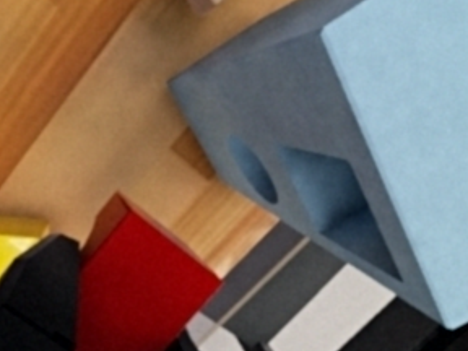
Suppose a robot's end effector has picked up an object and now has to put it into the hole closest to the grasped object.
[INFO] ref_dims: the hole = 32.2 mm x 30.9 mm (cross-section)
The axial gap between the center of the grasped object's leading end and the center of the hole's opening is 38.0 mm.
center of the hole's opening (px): [330, 204]
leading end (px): [165, 230]
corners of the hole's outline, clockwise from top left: [272, 142], [348, 160], [404, 284], [318, 232]
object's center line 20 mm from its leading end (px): [118, 285]
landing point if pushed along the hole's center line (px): [293, 153]
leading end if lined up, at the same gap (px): [195, 279]
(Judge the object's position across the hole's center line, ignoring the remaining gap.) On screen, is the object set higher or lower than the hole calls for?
higher
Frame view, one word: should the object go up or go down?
down
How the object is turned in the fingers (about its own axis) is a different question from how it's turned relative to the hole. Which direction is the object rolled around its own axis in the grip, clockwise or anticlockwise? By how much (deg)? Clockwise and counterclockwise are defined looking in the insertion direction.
1.0° clockwise
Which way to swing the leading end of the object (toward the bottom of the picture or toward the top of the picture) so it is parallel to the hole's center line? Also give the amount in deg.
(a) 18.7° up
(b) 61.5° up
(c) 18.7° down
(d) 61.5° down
c
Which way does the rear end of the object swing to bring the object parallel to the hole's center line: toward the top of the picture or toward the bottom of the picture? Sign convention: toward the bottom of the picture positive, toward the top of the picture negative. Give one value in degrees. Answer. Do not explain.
-18.7
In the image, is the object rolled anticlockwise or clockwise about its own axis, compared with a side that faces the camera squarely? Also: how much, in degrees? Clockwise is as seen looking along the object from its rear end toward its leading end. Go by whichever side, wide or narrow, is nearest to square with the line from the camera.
21.3° clockwise
